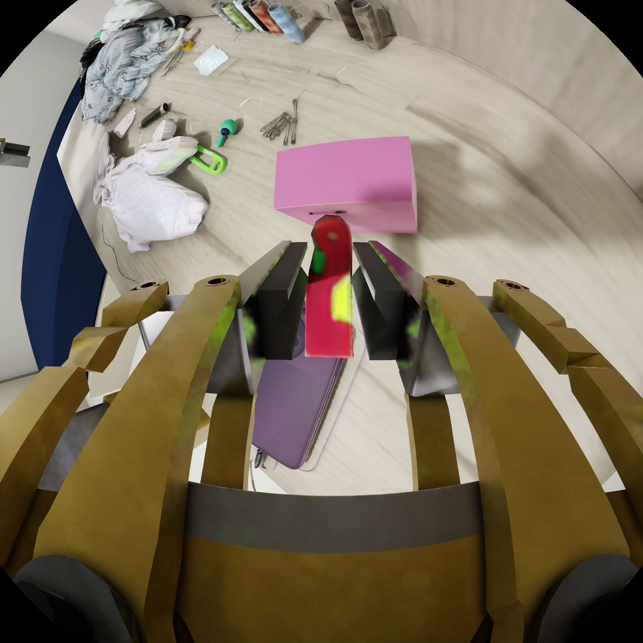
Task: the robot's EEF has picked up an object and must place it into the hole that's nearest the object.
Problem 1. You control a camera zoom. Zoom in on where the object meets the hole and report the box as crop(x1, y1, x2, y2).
crop(230, 190, 420, 380)
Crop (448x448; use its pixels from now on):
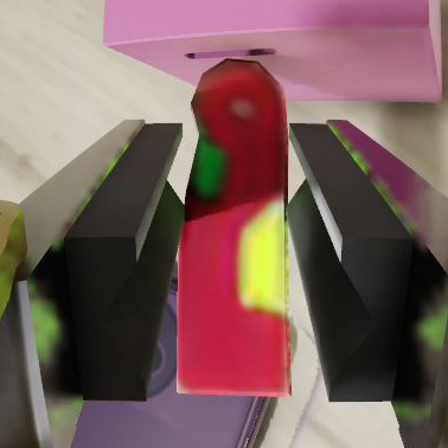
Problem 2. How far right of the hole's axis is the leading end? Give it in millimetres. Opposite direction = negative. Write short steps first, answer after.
Leading end at [238, 60], hole at [230, 53]
Gap along the axis ≈ 2.5 mm
Pushed straight in, it lands at [239, 49]
Its miss has a component of 8.7 px right
Scale that way ≈ 4.58 px/mm
Offset = 8.7 / 4.58 = 1.9 mm
So: 1.9
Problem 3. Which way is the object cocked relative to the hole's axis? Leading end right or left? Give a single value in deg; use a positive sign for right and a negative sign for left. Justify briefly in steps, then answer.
Leading end at [238, 60]
50 mm back along its center line: [237, 292]
If it were straight, that would be at [233, 290]
The difference has a component of 3.7 px right
At about 4.75 px/mm, that's 3.7 / 4.75 = 0.8 mm
Its tail end leans asin(0.8 / 50) = 1° that way, so its leading end points left
So: -1
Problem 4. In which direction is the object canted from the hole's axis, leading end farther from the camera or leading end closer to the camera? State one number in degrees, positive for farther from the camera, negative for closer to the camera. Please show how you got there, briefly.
If it were straight, the object would be seen about 77° from end-on
It's seen about 69° from end-on
Its tail end leans 77 - 69 = 8° closer to the camera, so its leading end points farther from the camera
So: 8
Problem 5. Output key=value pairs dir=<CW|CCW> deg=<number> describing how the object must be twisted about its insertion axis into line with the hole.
dir=CCW deg=18
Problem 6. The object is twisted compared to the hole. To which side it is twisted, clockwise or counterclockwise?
Clockwise
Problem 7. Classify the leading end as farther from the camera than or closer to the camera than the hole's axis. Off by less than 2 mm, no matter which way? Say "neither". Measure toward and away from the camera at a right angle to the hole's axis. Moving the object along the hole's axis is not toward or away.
closer
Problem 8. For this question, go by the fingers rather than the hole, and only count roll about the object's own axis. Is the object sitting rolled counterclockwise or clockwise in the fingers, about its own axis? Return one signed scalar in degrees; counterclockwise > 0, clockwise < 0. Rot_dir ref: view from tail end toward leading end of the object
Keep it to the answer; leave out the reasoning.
1
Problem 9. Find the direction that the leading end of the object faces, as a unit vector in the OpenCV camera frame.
[0.01, -1.00, -0.01]
